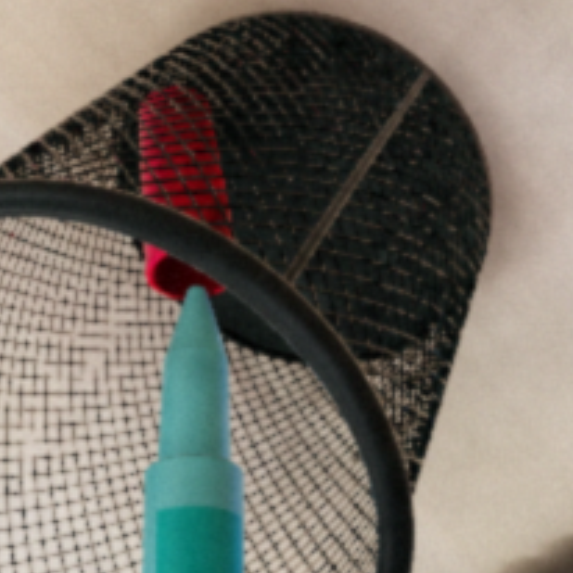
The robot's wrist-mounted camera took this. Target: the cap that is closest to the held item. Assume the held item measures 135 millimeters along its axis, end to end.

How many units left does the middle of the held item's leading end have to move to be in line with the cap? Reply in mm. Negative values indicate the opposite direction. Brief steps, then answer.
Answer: Leading end at [196, 288], cap at [193, 273]
Gap along the axis ≈ 3.3 mm
Pushed straight in, it lands at [195, 274]
Its miss has a component of 2.0 px right
Scale that way ≈ 5.77 px/mm
Offset = 2.0 / 5.77 = 0.3 mm
Final answer: 0.3

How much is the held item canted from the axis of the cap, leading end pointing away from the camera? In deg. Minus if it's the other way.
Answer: -5

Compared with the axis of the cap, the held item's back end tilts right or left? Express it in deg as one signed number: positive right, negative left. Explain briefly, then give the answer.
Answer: Leading end at [196, 288]
50 mm back along its center line: [193, 559]
If it were straight, that would be at [227, 547]
The difference has a component of 35.5 px left
At about 6.46 px/mm, that's 35.5 / 6.46 = 5.5 mm
Its back end leans asin(5.5 / 50) = 6° that way, so its leading end points right
Final answer: -6

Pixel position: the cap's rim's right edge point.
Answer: [233, 268]

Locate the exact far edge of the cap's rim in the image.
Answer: [195, 296]

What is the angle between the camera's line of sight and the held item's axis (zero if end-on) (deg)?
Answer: 58°
